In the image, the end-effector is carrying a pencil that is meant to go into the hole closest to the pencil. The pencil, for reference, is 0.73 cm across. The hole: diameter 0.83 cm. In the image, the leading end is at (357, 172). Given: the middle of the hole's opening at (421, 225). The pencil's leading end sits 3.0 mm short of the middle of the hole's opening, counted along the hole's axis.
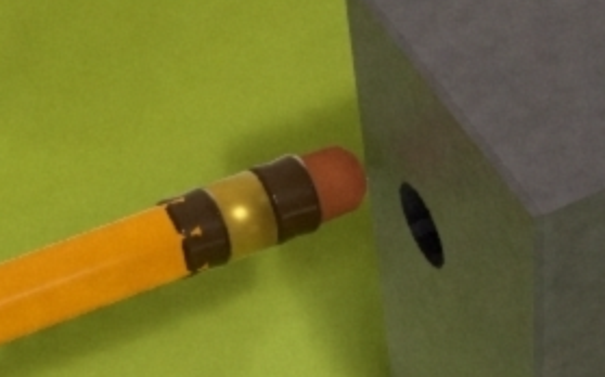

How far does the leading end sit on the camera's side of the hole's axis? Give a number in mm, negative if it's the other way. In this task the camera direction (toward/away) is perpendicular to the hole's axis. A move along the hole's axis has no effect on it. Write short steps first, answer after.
Leading end at (357, 172), hole at (421, 225)
Gap along the axis ≈ 3.0 mm
Pushed straight in, it lands at (389, 159)
Its miss has a component of 3.4 px further from the camera
Scale that way ≈ 3.01 px/mm
Offset = 3.4 / 3.01 = 1.1 mm
=> -1.1
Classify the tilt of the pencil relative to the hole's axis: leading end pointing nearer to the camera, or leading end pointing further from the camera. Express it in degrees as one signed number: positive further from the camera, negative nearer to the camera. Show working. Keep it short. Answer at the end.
If it were straight, the pencil would be seen about 76° from end-on
It's seen about 70° from end-on
Its rear end leans 76 - 70 = 6° nearer to the camera, so its leading end points further from the camera
=> 6
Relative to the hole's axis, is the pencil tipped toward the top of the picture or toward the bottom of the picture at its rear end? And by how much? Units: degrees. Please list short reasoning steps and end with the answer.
Leading end at (357, 172)
30 mm back along its center line: (43, 287)
If it were straight, that would be at (47, 306)
The difference has a component of 16.9 px toward the top of the picture
At about 11.36 px/mm, that's 16.9 / 11.36 = 1.5 mm
Its rear end leans asin(1.5 / 30) = 3° that way, so its leading end points toward the bottom of the picture
=> up, 3°
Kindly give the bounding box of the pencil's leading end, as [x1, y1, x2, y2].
[341, 140, 374, 204]
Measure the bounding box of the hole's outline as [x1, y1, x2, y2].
[399, 182, 444, 268]
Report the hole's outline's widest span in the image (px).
94 px
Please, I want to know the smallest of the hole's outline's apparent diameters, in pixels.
25 px
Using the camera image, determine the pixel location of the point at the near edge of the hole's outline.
(433, 221)
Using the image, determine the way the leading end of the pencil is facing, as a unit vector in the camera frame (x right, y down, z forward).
[0.93, -0.35, 0.10]
